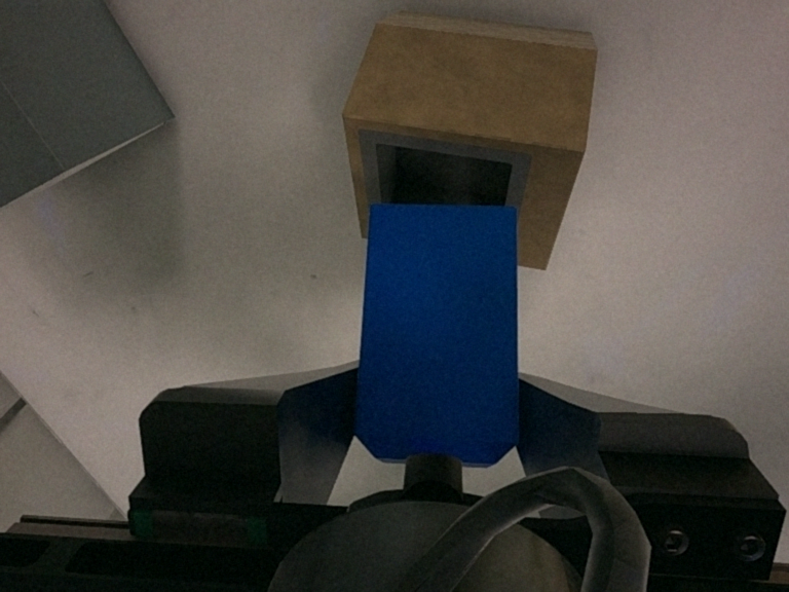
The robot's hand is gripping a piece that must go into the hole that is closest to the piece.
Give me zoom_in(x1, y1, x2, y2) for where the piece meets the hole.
zoom_in(250, 70, 690, 510)
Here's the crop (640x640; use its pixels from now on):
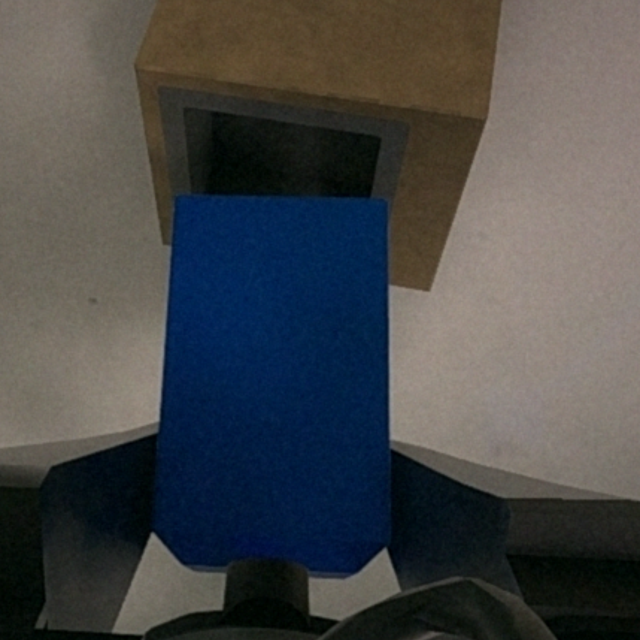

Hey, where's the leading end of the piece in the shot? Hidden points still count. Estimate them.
(279, 239)

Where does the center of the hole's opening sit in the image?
(278, 185)

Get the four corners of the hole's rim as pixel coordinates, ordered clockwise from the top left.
(182, 106), (382, 136), (360, 254), (194, 225)

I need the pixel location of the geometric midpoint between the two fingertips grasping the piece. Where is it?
(272, 440)

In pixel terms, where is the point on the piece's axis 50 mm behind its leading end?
(272, 452)

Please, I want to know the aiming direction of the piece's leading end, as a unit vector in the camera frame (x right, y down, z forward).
[0.05, -0.95, 0.30]

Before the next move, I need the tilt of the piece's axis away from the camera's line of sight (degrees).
66.8°

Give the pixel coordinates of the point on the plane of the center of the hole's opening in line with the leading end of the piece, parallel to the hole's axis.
(294, 176)

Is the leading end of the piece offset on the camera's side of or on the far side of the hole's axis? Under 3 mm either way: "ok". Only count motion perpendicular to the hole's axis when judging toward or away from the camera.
camera's side

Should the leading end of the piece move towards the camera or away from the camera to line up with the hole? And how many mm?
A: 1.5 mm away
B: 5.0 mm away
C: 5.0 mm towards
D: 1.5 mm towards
B

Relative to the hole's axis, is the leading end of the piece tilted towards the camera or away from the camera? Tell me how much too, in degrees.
towards, 10.4°

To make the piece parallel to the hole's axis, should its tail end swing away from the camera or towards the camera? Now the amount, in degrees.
towards, 10.4°

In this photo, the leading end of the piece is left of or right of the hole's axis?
right

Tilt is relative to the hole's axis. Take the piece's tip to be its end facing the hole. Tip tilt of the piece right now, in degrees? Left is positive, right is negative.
+11.1°
